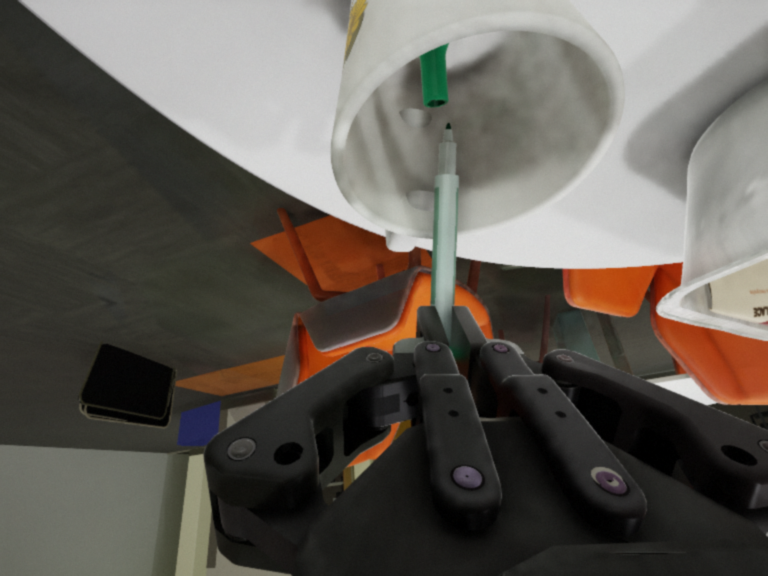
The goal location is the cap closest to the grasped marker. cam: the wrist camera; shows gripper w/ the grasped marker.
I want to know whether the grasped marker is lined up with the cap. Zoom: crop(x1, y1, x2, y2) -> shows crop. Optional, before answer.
crop(370, 80, 510, 220)
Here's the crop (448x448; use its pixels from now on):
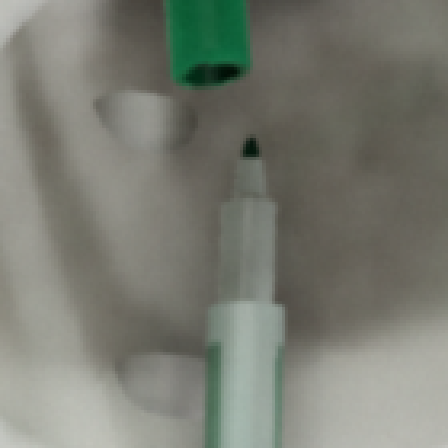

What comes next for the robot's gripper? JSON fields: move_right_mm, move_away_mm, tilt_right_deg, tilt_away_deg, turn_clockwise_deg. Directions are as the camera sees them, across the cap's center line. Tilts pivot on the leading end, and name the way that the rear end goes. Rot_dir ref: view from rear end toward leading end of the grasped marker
{"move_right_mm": -4.4, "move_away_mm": -0.2, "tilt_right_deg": 6, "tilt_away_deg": 1, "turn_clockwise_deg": 0}

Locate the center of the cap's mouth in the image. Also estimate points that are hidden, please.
(211, 75)

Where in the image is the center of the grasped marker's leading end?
(251, 136)

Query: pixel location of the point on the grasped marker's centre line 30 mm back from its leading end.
(243, 376)

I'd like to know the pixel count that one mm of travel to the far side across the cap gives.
2.7

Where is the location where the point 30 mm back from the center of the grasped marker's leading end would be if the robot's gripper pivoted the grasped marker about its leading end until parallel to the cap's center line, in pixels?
(268, 375)

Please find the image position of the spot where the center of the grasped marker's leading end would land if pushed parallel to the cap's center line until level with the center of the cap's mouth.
(246, 70)

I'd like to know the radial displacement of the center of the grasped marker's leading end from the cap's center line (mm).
4.4 mm
